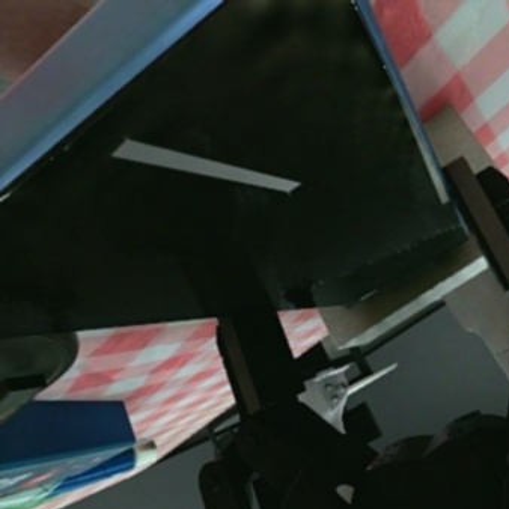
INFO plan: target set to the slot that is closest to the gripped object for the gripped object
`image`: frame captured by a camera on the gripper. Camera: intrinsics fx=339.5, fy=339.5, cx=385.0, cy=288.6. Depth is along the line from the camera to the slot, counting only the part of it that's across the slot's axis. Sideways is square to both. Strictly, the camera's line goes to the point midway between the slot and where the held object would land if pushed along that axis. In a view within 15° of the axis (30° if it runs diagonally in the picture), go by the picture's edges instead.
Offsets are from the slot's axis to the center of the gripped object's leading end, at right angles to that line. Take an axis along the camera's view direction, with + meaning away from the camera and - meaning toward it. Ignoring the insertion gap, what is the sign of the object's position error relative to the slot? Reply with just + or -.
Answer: -
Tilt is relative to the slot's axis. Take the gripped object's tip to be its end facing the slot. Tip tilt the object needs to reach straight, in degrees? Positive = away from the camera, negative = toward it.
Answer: -4°
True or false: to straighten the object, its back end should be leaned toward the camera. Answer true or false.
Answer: false
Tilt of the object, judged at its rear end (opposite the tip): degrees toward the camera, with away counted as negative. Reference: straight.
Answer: 4°
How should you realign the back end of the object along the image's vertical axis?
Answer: Tilt it up
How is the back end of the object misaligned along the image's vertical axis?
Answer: Tilted down
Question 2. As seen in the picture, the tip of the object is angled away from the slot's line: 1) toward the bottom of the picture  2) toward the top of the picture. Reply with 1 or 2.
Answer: 2
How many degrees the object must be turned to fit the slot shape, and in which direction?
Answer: 6° counterclockwise
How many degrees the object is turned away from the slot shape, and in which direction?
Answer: 6° clockwise
